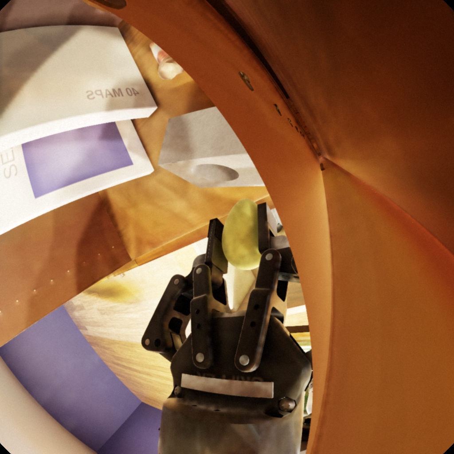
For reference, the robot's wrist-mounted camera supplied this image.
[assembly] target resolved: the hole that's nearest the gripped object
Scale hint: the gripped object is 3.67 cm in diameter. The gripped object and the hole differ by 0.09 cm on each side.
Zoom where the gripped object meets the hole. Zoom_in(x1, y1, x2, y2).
zoom_in(140, 130, 330, 320)
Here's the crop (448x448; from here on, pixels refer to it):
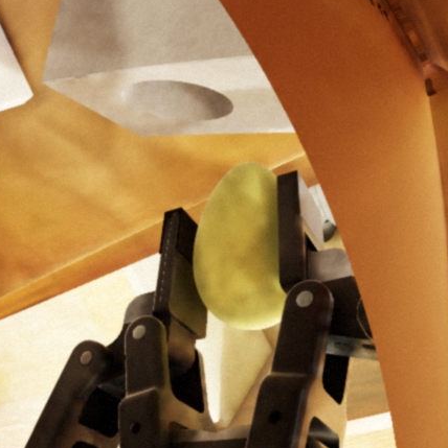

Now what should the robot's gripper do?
Tilt the gripped object's back end 7 degrees left and 3 degrees away from the camera, pivoting on its leading end. Move the gripped object 26 mm left and 3 mm away from the camera. Then guide it straight in.

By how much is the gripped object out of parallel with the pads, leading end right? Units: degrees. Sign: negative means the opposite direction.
9
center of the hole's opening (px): (177, 102)
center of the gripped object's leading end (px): (249, 162)
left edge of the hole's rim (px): (121, 97)
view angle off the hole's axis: 70 degrees
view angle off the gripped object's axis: 73 degrees
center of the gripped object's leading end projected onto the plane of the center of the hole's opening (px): (254, 108)
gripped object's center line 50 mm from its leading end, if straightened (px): (232, 316)
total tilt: 8 degrees
